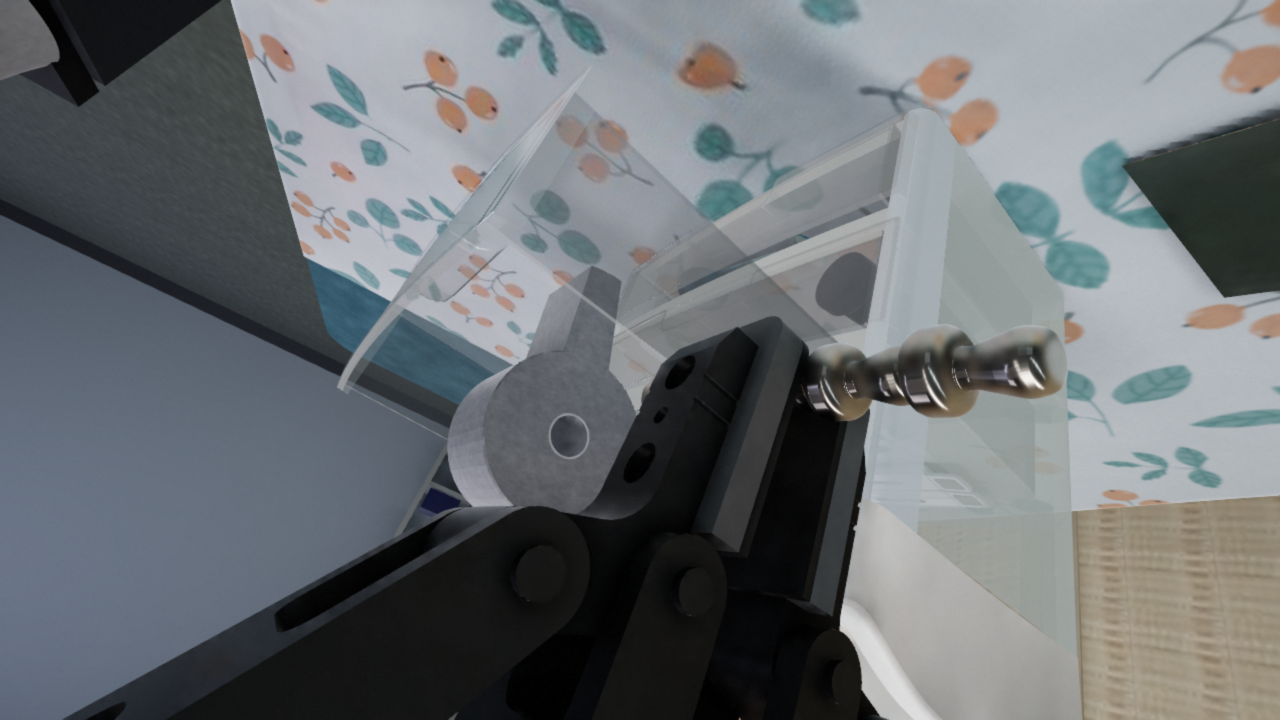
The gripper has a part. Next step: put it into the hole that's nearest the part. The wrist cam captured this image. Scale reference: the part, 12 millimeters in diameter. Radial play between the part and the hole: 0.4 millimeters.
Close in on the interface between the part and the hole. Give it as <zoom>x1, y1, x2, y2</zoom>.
<zoom>490, 310, 720, 540</zoom>
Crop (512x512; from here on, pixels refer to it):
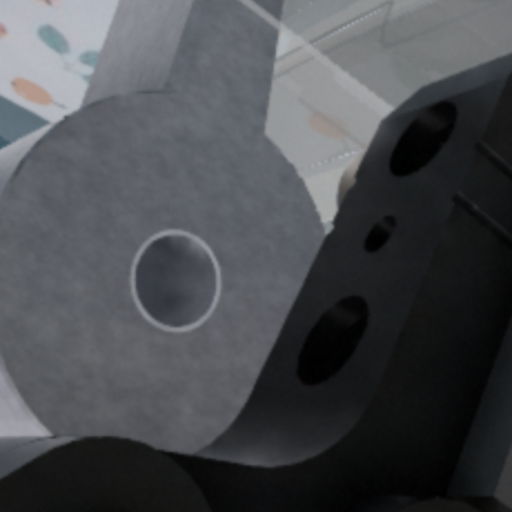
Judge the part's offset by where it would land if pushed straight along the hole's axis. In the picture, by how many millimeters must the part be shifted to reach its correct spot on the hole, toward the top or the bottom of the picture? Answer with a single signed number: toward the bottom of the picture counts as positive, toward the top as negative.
+3.8 mm
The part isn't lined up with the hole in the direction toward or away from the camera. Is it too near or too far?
Too near
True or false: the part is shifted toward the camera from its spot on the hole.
True
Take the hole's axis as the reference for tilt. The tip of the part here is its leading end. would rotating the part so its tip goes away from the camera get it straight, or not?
no
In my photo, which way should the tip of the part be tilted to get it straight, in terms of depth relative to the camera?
Toward the camera
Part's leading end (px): (379, 202)
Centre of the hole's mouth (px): (176, 280)
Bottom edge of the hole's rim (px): (186, 326)
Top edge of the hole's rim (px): (167, 235)
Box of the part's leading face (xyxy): [330, 146, 425, 259]
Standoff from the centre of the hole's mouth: 49.8 mm
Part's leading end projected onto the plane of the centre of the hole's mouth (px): (158, 256)
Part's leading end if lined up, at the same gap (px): (401, 234)
